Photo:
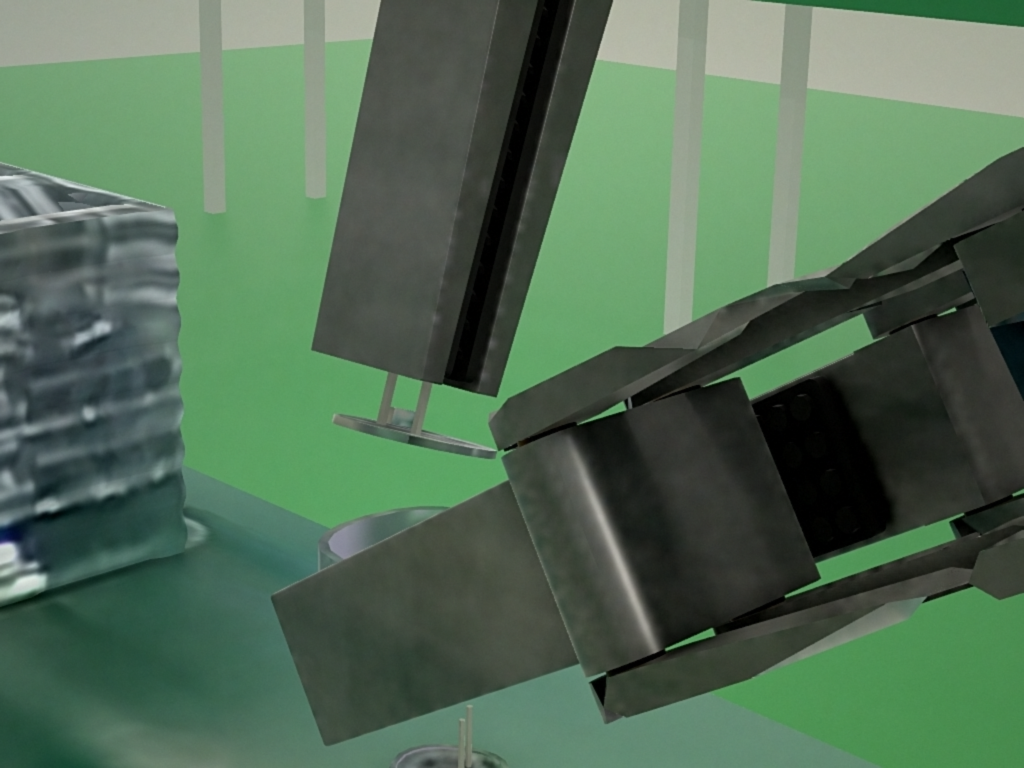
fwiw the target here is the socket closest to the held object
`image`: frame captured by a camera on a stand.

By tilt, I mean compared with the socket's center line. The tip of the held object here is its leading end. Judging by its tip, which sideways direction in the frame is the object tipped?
Left
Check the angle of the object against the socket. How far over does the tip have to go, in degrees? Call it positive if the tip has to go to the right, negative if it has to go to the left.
+13°
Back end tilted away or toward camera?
away
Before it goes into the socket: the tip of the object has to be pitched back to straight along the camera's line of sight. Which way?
Away from the lens
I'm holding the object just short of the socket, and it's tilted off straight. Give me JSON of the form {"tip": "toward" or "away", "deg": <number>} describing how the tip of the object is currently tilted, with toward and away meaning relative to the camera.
{"tip": "toward", "deg": 15}
